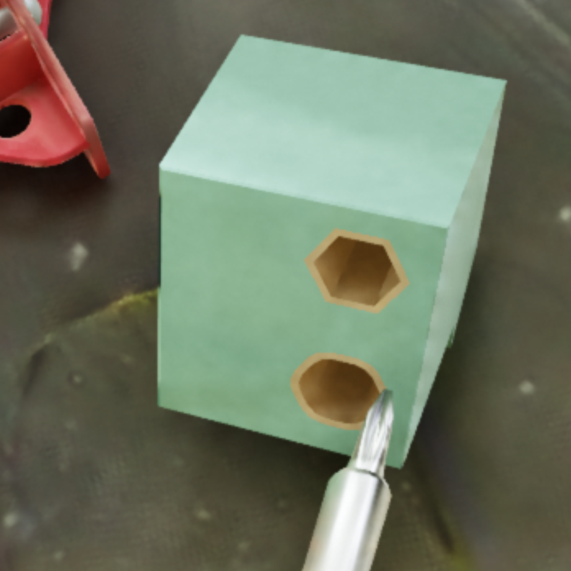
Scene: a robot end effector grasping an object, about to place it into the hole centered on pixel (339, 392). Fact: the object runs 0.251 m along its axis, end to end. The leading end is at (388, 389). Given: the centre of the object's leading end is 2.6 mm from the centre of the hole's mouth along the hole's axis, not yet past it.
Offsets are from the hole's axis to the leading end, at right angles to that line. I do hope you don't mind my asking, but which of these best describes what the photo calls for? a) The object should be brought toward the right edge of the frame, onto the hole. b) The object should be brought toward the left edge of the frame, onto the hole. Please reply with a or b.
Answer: b
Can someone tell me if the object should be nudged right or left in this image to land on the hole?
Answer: It should be nudged left.
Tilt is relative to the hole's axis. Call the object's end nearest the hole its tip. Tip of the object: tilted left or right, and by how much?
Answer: Left by 5°
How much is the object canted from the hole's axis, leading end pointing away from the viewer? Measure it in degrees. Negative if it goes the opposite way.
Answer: -13
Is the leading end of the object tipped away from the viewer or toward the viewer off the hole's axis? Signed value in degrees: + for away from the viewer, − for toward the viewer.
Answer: -13
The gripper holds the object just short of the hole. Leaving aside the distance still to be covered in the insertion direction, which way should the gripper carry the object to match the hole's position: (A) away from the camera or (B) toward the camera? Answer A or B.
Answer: A
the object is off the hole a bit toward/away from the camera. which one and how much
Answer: toward, 6.8 mm
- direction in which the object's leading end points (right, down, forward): [0.33, -0.85, 0.42]
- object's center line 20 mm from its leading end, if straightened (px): (355, 474)
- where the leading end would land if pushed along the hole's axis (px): (392, 379)
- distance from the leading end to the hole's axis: 9.9 mm
